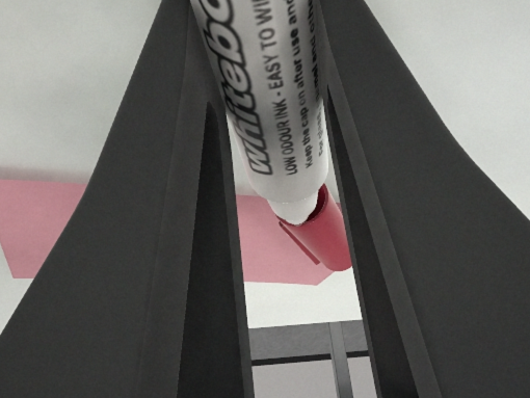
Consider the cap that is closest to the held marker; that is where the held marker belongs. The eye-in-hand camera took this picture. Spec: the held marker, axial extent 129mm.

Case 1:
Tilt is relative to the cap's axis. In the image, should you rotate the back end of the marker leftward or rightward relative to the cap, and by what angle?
Leftward, 13.2°

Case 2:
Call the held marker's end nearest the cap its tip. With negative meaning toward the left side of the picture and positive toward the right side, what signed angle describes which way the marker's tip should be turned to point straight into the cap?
+13.2°

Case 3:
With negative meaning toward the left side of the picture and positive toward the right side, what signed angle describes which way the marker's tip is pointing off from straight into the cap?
-13.2°

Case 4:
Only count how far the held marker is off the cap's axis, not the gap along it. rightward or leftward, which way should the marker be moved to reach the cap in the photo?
leftward

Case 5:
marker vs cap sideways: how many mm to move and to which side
0.8 mm, left

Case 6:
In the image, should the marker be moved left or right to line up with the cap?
Left

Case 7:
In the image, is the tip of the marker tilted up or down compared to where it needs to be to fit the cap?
down

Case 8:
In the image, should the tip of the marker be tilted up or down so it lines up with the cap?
up

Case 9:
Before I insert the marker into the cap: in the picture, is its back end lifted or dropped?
Lifted

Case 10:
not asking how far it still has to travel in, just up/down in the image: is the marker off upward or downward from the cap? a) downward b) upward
a

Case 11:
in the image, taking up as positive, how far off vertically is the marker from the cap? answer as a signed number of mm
-9.3 mm

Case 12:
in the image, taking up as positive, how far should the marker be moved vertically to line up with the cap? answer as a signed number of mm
+9.3 mm
